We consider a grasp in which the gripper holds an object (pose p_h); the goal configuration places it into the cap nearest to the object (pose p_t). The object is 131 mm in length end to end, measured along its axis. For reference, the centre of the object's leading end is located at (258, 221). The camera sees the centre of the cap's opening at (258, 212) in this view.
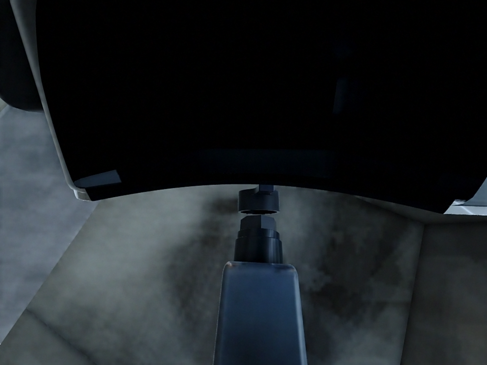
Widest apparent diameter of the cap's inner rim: 36 px
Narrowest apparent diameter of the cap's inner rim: 4 px
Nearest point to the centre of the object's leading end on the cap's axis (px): (258, 221)
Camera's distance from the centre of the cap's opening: 12.2 cm
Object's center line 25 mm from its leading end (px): (258, 259)
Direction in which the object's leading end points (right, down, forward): [0.05, -0.85, 0.53]
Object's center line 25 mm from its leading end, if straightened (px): (259, 259)
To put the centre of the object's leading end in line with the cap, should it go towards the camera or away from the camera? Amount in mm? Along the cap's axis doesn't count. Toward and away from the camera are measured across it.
Can't tell exactly from this view: somewhere between 4.0 mm towards and 23.0 mm away. A closer look or another angle would help.
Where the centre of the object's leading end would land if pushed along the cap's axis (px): (258, 212)
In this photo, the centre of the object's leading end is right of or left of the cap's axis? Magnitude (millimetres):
0.3 mm left
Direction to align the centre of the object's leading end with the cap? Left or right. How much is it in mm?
0.3 mm right
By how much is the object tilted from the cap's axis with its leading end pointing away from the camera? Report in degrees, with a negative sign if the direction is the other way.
15
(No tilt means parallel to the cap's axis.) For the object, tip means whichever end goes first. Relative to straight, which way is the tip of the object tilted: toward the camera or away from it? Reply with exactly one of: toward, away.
away
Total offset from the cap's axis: 1.7 mm
